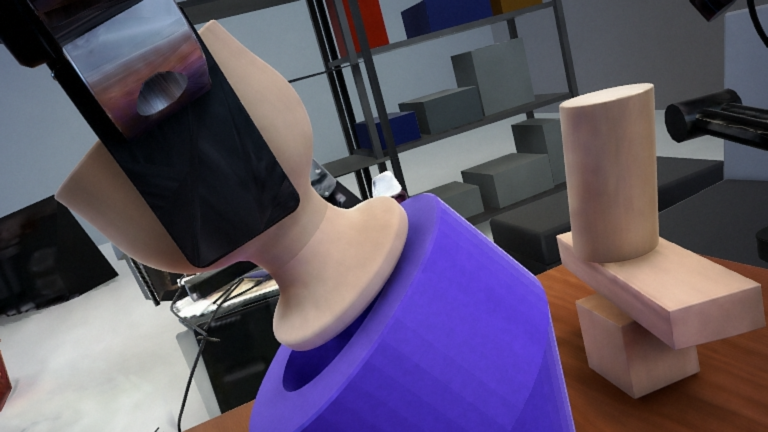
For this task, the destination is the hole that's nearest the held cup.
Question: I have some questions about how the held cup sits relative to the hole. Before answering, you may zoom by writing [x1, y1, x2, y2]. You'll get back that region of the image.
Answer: [160, 32, 560, 432]
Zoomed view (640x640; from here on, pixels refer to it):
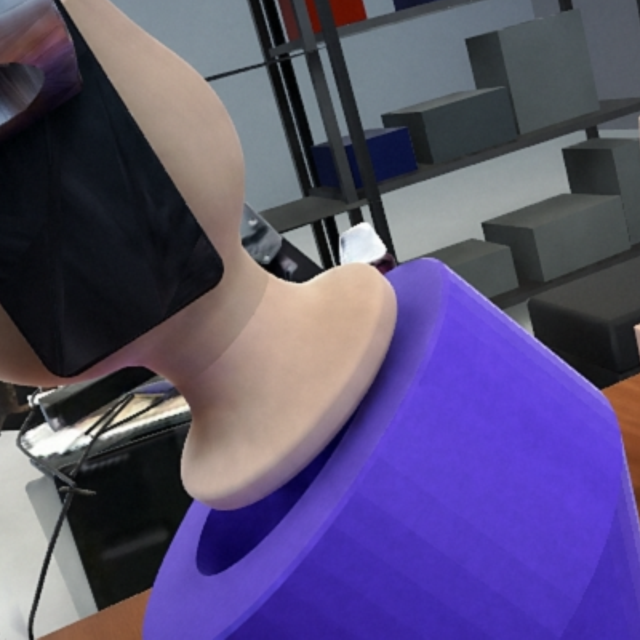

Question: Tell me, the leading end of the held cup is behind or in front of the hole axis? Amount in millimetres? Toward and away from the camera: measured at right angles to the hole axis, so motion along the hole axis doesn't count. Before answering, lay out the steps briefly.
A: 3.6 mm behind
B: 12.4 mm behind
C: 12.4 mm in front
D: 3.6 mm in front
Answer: Leading end at (298, 390), hole at (286, 444)
Gap along the axis ≈ 4.3 mm
Pushed straight in, it lands at (321, 407)
Its miss has a component of 6.3 px toward the viewer
Scale that way ≈ 1.73 px/mm
Offset = 6.3 / 1.73 = 3.6 mm
So: D

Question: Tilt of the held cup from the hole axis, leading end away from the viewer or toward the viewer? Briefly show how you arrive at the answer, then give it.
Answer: Leading end at (298, 390)
10 mm back along its center line: (246, 349)
If it were straight, that would be at (243, 349)
The difference has a component of 1.8 px toward the viewer
At about 1.15 px/mm, that's 1.8 / 1.15 = 1.6 mm
Its back end leans asin(1.6 / 10) = 9° that way, so its leading end points away from the viewer
So: away

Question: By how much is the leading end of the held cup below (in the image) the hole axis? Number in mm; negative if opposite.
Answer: -7.3

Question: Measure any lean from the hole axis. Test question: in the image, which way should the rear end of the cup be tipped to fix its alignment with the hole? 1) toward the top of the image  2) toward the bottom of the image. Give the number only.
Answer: 2
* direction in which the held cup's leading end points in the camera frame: [0.70, 0.62, 0.36]
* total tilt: 9°
